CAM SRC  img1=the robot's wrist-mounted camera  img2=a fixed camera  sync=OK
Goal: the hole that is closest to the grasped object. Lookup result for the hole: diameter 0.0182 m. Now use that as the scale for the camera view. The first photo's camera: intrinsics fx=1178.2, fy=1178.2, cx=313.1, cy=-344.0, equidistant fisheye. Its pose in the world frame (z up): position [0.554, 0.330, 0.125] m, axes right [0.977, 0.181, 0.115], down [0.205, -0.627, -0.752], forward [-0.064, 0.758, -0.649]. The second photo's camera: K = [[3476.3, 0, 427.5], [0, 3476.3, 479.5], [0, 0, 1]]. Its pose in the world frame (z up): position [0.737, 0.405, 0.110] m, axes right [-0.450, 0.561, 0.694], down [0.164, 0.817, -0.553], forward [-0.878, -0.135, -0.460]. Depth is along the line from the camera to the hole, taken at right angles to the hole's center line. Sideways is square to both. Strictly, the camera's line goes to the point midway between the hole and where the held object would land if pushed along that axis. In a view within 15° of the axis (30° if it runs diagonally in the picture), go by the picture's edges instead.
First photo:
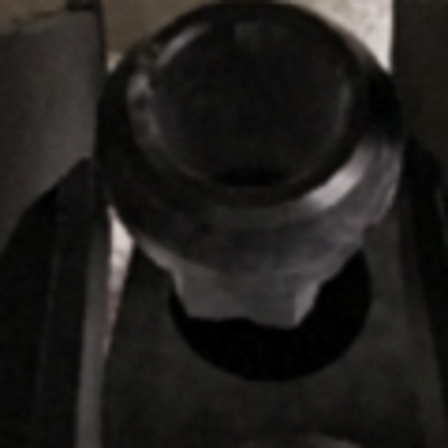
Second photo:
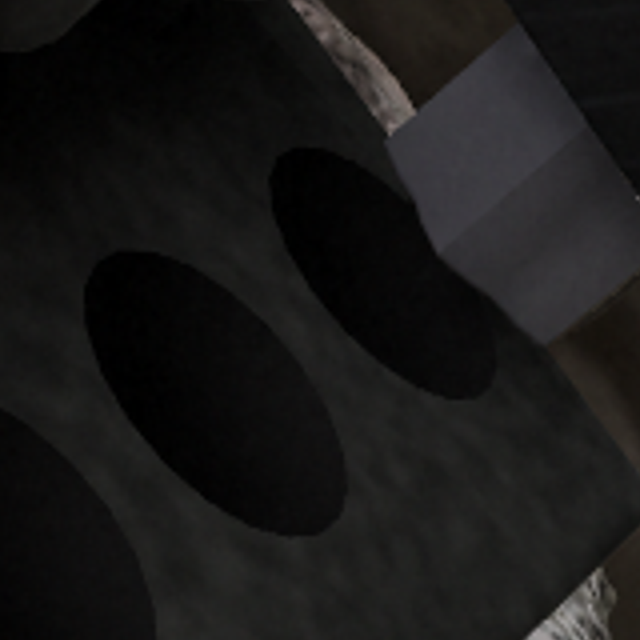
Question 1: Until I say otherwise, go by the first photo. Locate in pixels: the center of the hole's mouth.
[268, 286]
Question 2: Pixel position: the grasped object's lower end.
[251, 242]
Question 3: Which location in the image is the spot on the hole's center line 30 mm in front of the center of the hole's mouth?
[305, 150]
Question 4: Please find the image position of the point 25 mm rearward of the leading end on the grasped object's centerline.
[248, 119]
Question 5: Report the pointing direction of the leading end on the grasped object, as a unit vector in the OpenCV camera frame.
[-0.04, 0.75, 0.66]
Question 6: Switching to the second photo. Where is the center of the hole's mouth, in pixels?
[384, 273]
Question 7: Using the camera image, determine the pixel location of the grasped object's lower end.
[484, 237]
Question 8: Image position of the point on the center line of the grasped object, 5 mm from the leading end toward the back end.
[545, 185]
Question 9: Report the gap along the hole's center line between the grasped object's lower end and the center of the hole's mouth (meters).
0.0056 m
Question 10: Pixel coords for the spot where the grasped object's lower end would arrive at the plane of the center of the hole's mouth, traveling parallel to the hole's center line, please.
[418, 292]
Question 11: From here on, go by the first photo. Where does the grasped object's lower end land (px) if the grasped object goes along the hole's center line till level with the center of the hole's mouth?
[247, 263]
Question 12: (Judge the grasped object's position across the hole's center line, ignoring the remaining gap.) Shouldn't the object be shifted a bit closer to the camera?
Yes
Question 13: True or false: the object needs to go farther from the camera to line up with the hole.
False
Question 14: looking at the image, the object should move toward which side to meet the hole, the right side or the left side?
the right side
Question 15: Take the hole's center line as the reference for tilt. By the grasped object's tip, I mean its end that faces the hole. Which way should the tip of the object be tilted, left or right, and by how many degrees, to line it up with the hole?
Left, 4 degrees
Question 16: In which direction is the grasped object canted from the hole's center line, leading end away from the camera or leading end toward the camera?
away
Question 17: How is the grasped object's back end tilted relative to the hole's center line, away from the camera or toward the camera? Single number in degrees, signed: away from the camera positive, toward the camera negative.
-2
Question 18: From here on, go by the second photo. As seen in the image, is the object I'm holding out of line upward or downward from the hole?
downward
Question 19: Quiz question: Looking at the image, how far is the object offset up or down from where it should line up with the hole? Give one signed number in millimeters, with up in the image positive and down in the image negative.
-2.2 mm
